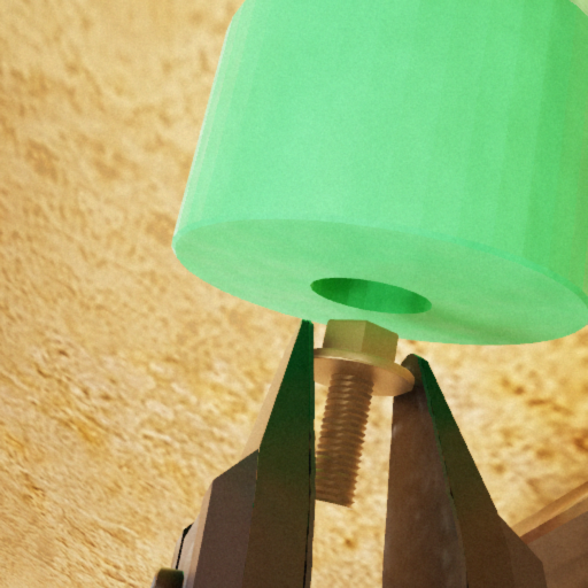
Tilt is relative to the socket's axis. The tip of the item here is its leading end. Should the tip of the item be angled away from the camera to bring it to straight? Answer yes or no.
no
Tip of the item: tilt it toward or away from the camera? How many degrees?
Toward, 9°
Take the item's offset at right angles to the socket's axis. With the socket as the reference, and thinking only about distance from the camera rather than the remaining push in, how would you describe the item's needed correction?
Further from the camera
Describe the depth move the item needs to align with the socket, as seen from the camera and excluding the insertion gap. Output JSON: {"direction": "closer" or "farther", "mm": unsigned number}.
{"direction": "farther", "mm": 1.7}
